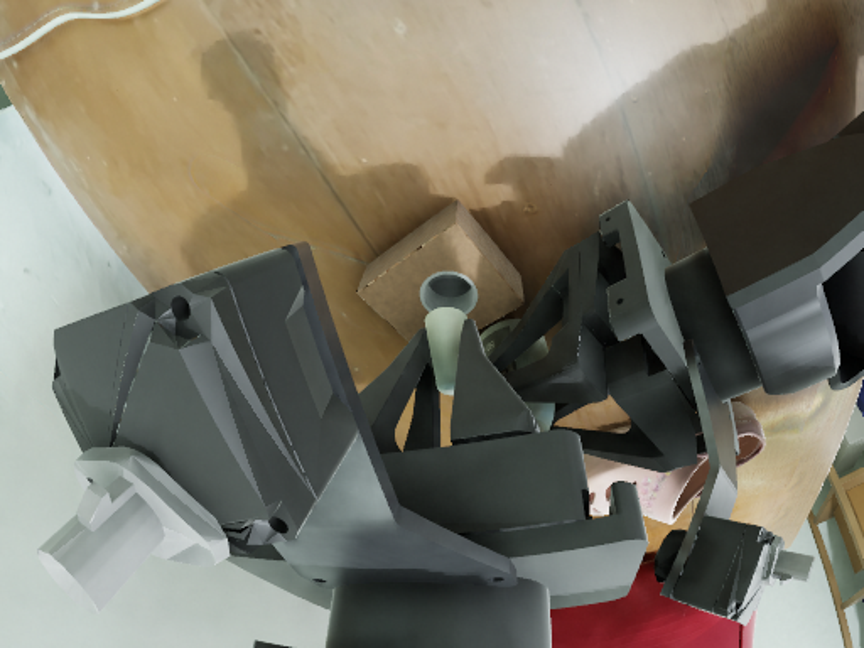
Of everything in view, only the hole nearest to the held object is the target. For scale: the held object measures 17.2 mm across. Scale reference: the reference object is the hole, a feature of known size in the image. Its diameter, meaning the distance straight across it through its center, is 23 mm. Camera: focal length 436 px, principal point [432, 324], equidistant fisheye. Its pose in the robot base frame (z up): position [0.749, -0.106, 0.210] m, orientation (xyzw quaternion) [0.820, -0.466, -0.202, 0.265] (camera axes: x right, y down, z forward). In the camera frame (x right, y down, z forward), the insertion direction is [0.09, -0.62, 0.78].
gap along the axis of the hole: 2.36 cm
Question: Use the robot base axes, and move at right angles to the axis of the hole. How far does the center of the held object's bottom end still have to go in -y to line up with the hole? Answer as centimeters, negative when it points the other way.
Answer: 0.19
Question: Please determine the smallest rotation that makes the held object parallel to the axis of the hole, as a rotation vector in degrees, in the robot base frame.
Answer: [-10, 9, 0]
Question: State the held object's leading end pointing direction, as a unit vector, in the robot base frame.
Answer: [0.15, 0.17, -0.97]
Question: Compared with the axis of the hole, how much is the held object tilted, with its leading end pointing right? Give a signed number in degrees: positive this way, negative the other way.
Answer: -5
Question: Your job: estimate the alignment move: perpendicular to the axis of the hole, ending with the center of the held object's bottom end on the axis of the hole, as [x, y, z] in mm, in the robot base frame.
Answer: [-3.9, -1.9, 0.0]
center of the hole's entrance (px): [448, 295]
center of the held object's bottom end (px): [446, 320]
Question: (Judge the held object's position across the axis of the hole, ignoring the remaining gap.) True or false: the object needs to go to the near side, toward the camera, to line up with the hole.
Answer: False
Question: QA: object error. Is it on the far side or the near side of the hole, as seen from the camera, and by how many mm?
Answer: Near side, 4.3 mm
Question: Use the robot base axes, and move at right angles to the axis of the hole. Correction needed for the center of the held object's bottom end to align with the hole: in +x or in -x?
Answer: -x
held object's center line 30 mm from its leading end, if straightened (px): [441, 373]
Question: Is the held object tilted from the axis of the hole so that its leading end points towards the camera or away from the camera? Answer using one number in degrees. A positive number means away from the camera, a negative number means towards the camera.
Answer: -12
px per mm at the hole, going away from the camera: 1.8
